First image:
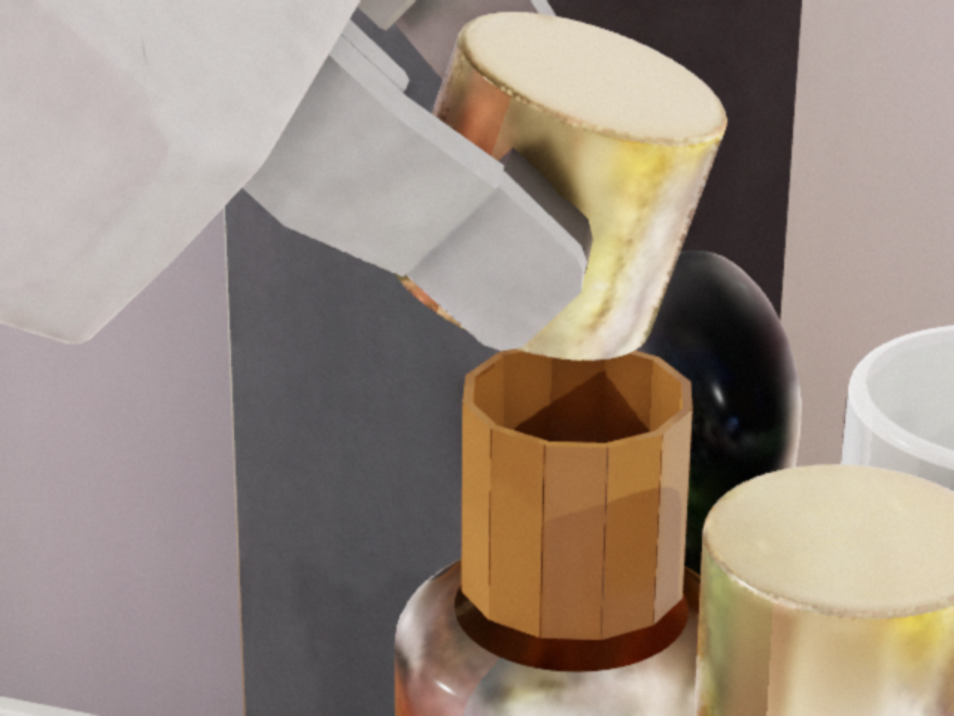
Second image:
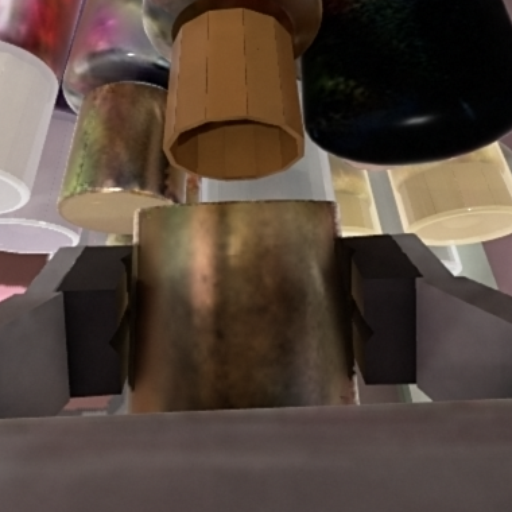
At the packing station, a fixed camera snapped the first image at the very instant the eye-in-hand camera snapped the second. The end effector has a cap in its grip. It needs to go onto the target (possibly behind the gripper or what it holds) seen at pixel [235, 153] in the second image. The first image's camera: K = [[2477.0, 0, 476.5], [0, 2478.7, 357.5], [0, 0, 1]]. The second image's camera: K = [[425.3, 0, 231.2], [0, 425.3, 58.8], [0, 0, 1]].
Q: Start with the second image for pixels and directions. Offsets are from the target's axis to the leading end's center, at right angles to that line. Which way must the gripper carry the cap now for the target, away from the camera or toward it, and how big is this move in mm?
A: Away from the camera, 8.9 mm.
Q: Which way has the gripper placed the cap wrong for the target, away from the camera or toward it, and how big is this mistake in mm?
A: Toward the camera, 8.9 mm.
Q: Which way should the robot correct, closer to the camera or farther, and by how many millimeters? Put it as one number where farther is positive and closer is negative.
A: +8.9 mm
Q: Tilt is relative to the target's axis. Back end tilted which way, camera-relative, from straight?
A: Away from the camera.
